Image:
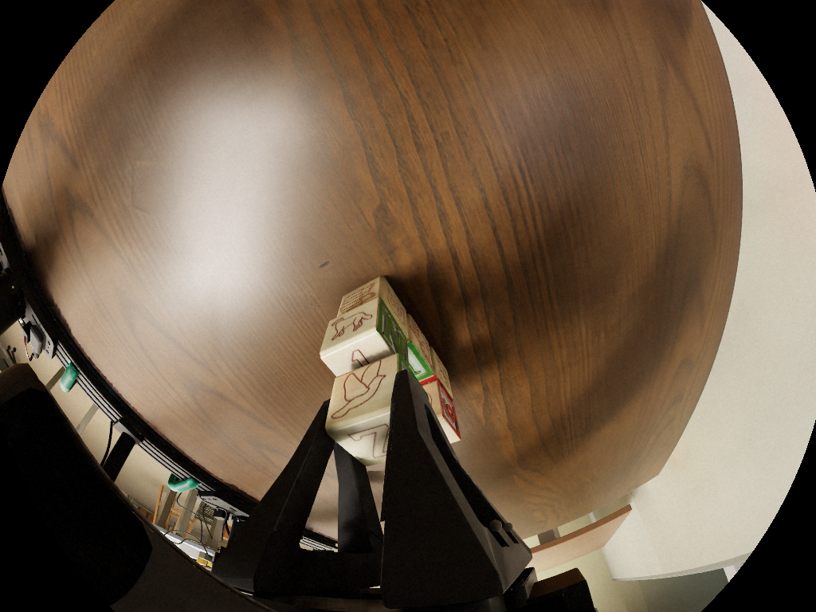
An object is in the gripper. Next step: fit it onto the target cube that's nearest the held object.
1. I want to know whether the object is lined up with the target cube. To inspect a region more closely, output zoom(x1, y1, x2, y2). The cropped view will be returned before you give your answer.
zoom(210, 170, 500, 460)
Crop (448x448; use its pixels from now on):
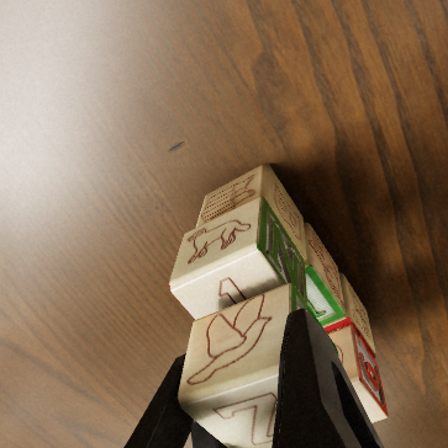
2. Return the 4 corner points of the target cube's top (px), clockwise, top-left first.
(239, 296), (311, 263), (348, 316), (280, 344)
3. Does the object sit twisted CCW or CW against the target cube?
It sits twisted 2.2° CW.
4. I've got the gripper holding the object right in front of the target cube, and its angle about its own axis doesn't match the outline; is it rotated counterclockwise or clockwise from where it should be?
It's rotated 2.2° clockwise from where it should be.
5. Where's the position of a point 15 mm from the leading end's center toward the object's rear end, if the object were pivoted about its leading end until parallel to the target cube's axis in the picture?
(266, 375)
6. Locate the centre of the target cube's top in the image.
(295, 307)
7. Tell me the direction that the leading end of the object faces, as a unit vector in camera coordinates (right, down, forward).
[-0.04, -0.50, 0.87]
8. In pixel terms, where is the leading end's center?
(267, 333)
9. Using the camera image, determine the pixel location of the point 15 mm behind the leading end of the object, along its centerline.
(266, 375)
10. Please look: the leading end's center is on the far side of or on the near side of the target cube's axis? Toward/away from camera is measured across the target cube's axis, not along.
near side
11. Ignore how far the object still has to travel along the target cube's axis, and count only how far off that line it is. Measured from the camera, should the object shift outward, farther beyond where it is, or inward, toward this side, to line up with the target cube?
Outward
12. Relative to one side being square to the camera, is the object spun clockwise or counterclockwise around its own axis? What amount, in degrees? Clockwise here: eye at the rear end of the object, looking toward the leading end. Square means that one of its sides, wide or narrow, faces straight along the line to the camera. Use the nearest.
31.0° counterclockwise
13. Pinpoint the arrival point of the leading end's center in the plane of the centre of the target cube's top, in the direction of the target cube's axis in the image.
(269, 256)
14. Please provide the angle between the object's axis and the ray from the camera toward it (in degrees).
45.6
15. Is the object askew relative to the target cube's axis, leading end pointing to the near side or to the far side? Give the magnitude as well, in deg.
0.2° to the far side
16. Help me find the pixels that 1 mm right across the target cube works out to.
2.7
